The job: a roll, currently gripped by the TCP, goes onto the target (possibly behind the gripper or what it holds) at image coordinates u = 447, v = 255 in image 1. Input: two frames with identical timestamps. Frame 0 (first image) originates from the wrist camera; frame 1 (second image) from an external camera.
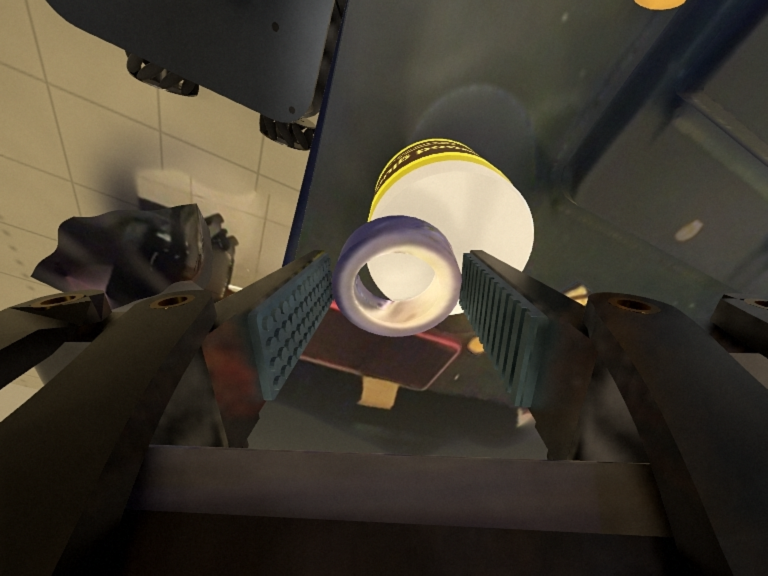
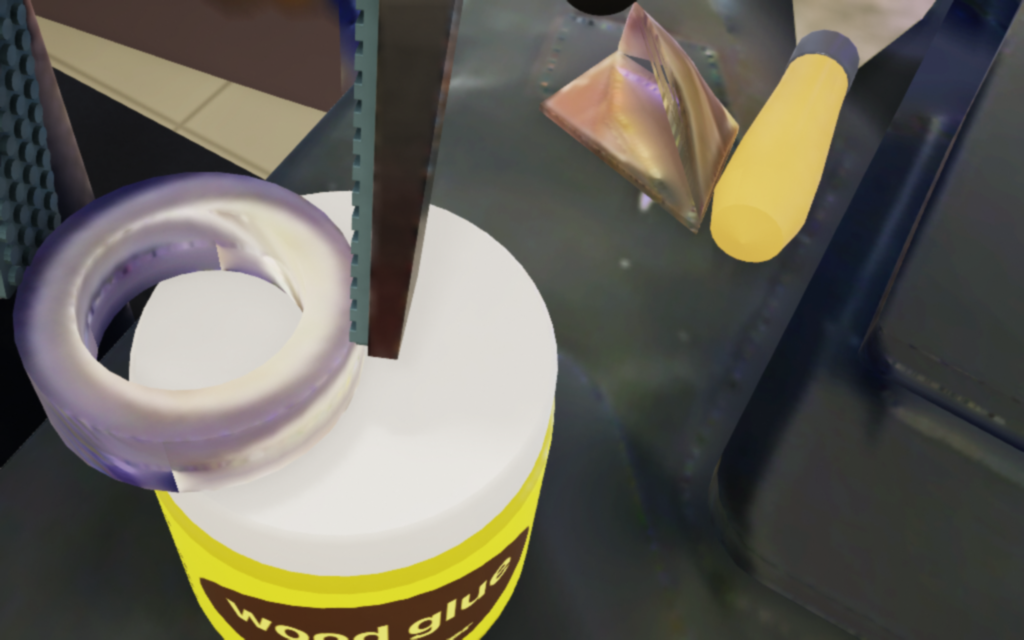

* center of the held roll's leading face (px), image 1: (396, 270)
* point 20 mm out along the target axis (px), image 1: (454, 280)
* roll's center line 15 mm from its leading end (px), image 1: (396, 288)
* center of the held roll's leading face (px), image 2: (205, 353)
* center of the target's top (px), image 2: (347, 345)
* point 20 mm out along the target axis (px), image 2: (343, 277)
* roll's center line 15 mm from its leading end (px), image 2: (194, 302)
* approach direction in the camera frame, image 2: [-0.08, 0.57, 0.82]
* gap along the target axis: 2.0 mm
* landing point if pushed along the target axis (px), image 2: (207, 359)
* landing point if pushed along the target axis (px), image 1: (396, 268)

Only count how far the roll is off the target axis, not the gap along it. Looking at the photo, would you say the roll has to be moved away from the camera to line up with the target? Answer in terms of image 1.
No

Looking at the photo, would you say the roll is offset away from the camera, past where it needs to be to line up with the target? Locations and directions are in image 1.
Yes

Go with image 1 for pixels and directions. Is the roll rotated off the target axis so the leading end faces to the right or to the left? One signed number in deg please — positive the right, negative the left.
-1

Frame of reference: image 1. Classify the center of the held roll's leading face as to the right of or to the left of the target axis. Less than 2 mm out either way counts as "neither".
left
